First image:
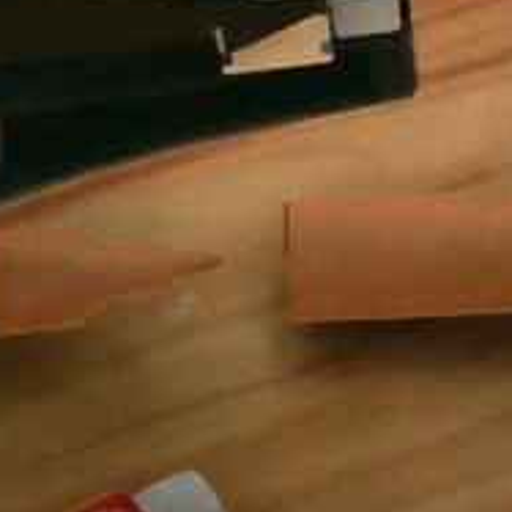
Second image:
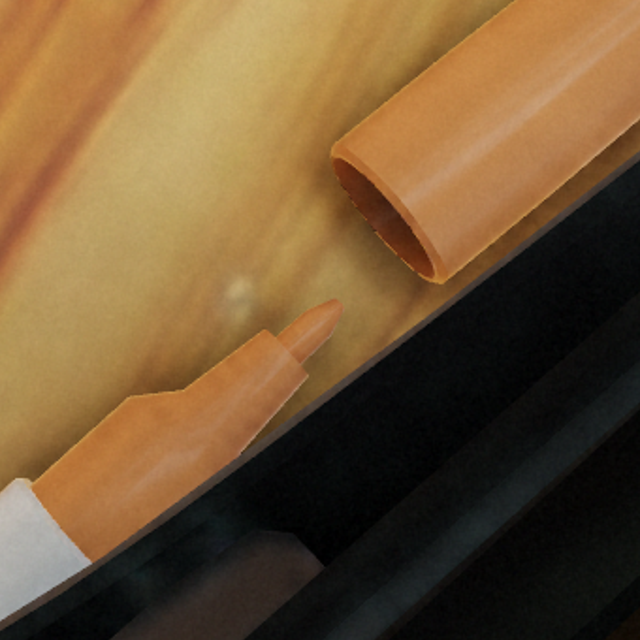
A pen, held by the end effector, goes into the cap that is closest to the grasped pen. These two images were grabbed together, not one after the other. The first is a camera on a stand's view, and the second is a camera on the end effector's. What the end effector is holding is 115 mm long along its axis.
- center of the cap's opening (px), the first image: [287, 260]
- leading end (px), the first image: [221, 259]
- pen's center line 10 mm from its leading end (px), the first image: [122, 270]
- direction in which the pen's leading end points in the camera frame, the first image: [0.99, -0.10, -0.06]
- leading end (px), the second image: [340, 303]
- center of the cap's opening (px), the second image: [383, 217]
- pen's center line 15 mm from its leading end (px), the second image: [179, 451]
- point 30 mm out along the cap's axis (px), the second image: [49, 490]
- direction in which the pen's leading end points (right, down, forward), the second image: [0.74, -0.67, 0.07]
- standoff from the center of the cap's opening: 6.5 mm
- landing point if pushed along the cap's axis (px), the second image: [411, 244]
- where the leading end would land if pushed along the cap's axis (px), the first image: [286, 257]
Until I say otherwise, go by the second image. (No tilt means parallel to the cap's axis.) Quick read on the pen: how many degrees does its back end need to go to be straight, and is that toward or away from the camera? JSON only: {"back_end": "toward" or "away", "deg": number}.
{"back_end": "toward", "deg": 3}
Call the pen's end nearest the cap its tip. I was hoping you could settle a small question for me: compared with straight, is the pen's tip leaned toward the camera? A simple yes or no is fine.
Yes
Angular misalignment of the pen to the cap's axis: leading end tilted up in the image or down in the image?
up
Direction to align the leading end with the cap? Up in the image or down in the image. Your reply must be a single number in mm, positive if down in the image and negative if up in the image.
-2.7
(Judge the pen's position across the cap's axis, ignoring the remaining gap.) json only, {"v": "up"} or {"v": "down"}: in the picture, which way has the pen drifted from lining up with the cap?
{"v": "down"}
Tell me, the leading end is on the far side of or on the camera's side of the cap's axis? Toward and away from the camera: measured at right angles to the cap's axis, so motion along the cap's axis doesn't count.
camera's side
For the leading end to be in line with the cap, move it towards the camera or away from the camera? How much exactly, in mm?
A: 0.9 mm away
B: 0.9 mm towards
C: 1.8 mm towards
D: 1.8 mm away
D
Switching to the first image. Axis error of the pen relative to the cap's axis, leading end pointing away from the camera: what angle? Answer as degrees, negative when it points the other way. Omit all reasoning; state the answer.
2
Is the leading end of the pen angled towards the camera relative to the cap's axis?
no
